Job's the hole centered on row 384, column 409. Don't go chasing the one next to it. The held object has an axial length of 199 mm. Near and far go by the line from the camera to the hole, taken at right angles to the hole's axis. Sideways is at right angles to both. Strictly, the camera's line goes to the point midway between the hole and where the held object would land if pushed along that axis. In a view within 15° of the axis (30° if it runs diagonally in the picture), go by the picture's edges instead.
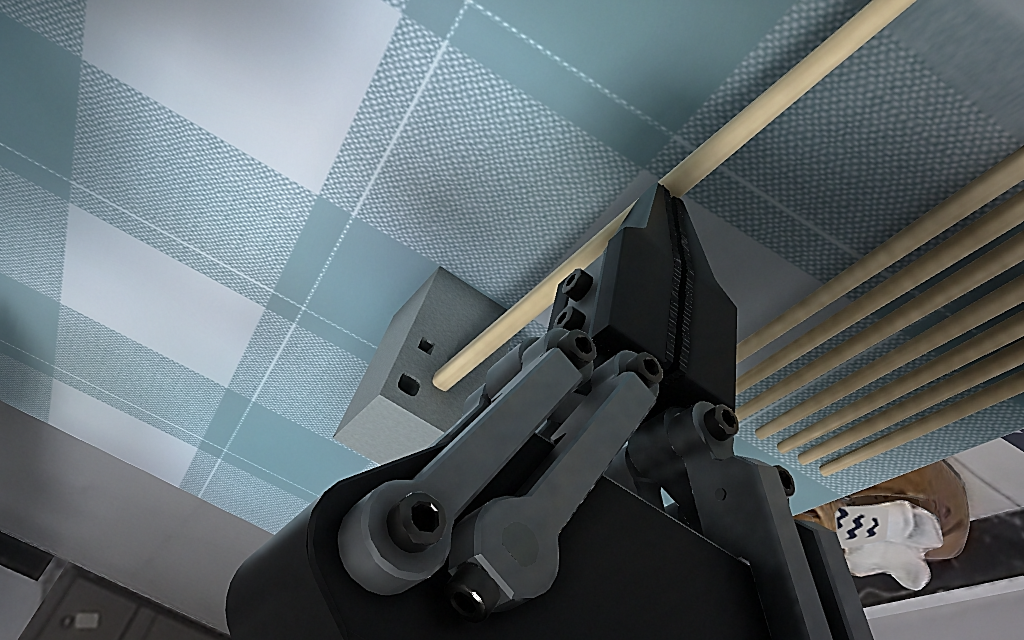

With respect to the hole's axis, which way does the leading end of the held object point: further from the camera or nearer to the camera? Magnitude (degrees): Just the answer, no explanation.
Nearer, 6°

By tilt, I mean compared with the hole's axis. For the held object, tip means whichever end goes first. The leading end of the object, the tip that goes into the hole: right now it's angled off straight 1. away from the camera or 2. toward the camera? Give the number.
2

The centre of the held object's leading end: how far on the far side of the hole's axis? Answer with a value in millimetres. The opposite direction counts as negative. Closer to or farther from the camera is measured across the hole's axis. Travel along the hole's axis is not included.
8

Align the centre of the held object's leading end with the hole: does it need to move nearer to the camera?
Yes
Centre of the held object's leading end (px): (440, 382)
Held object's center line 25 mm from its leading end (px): (486, 343)
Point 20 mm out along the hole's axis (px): (440, 356)
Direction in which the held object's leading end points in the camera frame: [-0.57, 0.48, 0.66]
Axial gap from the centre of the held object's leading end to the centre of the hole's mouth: 1 mm
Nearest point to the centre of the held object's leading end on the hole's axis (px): (411, 382)
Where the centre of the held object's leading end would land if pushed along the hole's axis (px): (438, 383)
